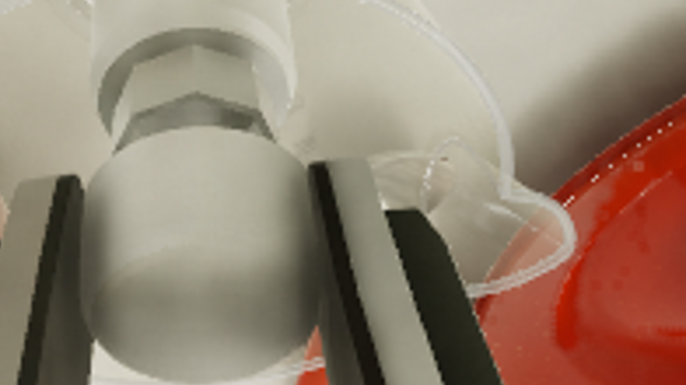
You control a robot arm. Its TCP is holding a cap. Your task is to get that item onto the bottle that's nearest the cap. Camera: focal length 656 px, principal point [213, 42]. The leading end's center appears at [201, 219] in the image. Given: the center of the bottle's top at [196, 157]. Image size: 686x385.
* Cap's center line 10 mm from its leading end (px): [203, 282]
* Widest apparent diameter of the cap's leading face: 241 px
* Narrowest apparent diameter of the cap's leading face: 168 px
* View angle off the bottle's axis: 47°
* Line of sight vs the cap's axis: 48°
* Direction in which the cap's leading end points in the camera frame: [-0.04, -0.54, 0.84]
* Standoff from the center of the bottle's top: 14.2 mm
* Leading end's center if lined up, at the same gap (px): [200, 233]
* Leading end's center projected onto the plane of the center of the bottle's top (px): [197, 143]
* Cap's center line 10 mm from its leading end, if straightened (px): [204, 286]

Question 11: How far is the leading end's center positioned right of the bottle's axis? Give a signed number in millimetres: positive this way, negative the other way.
0.2

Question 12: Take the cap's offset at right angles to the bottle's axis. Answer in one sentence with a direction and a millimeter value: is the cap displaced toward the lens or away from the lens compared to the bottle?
It is displaced 3.0 mm toward the lens.

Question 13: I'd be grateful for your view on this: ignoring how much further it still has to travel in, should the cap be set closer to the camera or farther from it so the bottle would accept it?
farther

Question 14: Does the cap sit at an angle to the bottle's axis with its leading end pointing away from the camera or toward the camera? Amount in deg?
4° away

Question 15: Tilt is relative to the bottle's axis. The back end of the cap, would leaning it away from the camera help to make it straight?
Yes
